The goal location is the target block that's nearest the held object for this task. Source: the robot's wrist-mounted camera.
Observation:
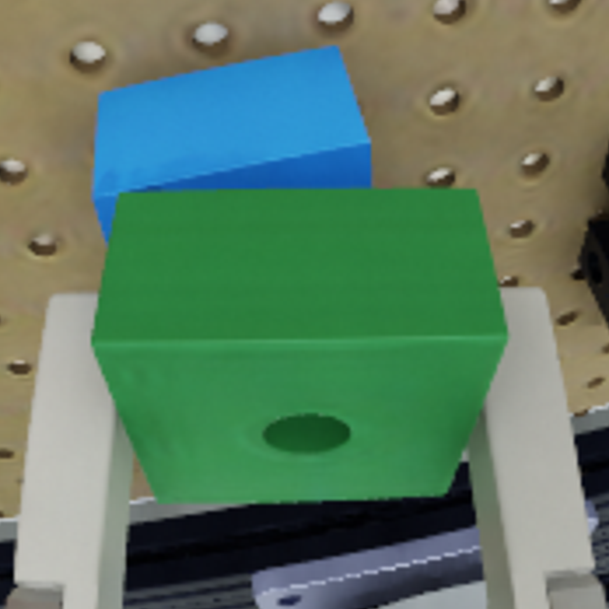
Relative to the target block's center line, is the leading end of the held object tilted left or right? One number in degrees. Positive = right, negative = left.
8
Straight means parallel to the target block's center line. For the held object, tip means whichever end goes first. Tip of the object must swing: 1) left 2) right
1
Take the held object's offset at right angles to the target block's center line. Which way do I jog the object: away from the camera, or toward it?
away
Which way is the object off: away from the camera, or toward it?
toward
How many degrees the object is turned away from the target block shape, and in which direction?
5° clockwise
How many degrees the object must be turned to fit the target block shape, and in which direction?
5° counterclockwise
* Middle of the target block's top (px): x=245, y=280
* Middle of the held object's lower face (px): x=298, y=297
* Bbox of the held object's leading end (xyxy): [116, 186, 477, 378]
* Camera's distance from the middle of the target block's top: 16.0 cm
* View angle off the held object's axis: 53°
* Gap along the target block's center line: 8.5 mm
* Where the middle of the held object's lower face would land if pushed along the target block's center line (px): x=291, y=264
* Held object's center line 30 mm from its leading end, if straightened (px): x=325, y=430
